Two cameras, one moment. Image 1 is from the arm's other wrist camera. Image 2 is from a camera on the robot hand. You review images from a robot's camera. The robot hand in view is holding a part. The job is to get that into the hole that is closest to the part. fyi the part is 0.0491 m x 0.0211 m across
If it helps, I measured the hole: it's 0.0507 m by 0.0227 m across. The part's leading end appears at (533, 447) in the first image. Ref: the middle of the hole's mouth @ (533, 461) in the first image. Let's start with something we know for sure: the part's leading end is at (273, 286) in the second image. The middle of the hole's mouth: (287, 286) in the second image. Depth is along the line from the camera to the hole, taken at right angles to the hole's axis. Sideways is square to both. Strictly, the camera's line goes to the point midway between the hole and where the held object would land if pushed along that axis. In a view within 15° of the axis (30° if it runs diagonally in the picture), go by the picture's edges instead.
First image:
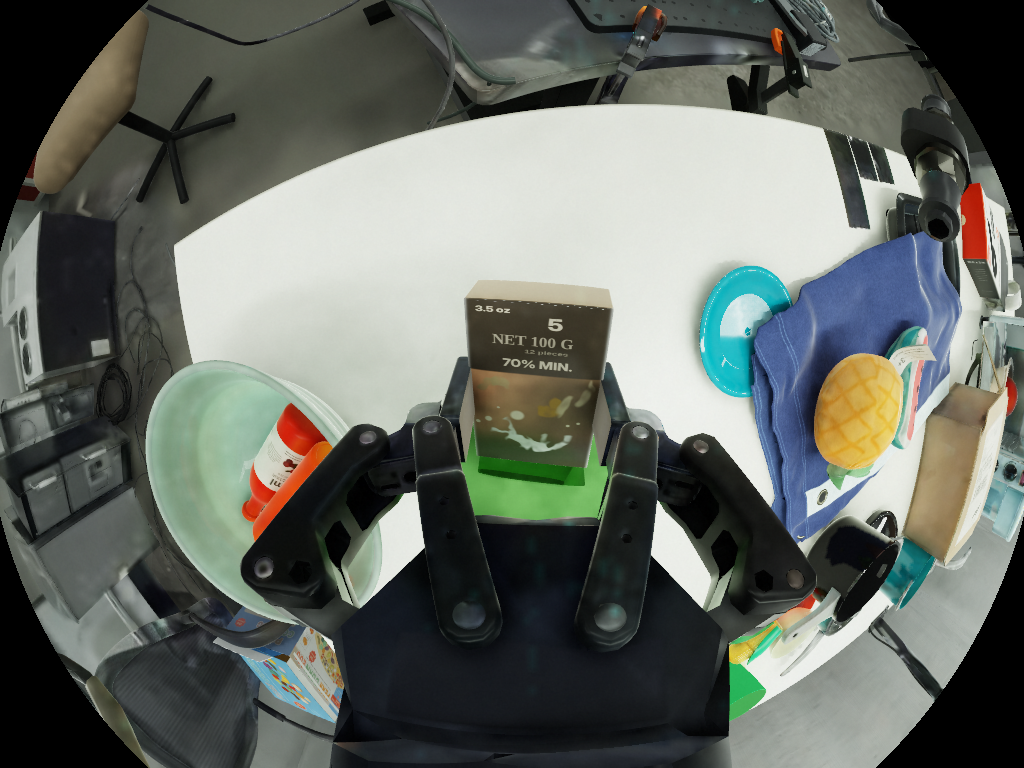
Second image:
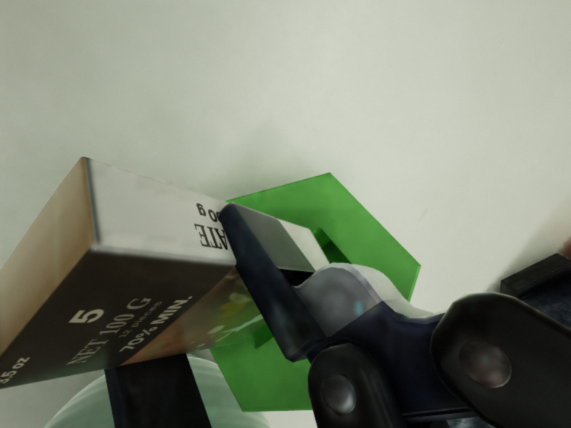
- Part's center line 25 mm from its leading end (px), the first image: (535, 404)
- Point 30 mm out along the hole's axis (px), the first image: (550, 421)
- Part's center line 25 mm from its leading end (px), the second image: (223, 285)
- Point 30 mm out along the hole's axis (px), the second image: (254, 286)
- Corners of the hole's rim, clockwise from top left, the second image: (227, 303), (317, 224), (355, 268), (256, 351)
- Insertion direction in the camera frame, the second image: [0.35, 0.23, 0.91]
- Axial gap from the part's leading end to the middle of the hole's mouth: 8.9 mm
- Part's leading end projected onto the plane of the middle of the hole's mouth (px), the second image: (281, 286)
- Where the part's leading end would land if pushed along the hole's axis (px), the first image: (529, 457)
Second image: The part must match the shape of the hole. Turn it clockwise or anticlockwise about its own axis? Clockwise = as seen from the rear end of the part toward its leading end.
Anticlockwise
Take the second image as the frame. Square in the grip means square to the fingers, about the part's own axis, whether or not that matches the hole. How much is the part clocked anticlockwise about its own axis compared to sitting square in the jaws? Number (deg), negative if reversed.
-7.1
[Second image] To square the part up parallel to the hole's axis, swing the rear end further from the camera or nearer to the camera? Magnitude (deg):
14.4° nearer
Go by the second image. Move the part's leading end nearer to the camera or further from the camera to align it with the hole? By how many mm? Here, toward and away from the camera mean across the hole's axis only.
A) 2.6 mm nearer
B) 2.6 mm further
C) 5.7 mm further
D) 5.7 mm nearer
A
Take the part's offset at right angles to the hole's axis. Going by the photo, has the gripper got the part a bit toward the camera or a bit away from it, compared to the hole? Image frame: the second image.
A bit away from the camera, 2.6 mm.
